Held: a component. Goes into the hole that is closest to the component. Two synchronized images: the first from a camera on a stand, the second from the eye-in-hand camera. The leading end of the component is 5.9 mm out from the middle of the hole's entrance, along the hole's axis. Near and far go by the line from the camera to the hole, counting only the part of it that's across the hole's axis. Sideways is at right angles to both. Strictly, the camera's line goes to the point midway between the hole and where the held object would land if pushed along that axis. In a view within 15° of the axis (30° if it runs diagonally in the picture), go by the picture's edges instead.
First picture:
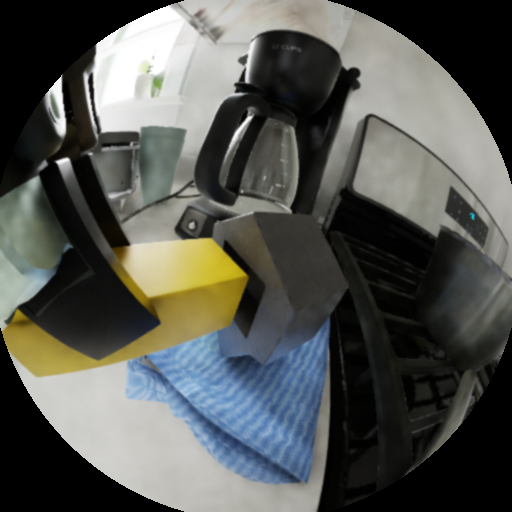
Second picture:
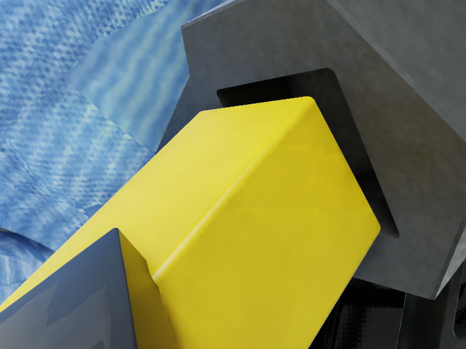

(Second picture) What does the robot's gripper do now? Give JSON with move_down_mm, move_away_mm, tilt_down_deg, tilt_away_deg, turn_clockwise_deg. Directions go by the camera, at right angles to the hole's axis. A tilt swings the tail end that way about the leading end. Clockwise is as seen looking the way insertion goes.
{"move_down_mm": 0.5, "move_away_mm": 4.5, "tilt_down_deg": -9, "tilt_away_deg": 0, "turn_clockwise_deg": -2}
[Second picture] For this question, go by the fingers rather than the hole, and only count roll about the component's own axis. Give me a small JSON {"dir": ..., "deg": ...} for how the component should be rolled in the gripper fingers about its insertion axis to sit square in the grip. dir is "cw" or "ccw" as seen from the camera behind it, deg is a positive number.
{"dir": "ccw", "deg": 2}
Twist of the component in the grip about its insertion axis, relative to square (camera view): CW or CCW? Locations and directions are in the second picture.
CW
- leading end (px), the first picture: (221, 281)
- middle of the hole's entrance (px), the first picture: (234, 289)
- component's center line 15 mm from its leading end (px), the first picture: (187, 289)
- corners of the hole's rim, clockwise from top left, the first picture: (224, 238), (266, 285), (246, 339), (216, 292)
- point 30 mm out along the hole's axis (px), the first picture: (164, 304)
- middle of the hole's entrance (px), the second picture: (299, 158)
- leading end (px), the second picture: (287, 165)
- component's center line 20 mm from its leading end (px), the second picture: (217, 251)
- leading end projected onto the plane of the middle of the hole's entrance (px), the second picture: (309, 146)
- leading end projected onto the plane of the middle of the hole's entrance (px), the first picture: (233, 279)
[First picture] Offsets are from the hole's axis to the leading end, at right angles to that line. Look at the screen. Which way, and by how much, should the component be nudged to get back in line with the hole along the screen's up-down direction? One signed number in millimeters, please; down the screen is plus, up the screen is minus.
+4 mm
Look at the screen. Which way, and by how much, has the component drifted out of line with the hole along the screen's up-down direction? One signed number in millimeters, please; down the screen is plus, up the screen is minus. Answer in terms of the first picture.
-4 mm
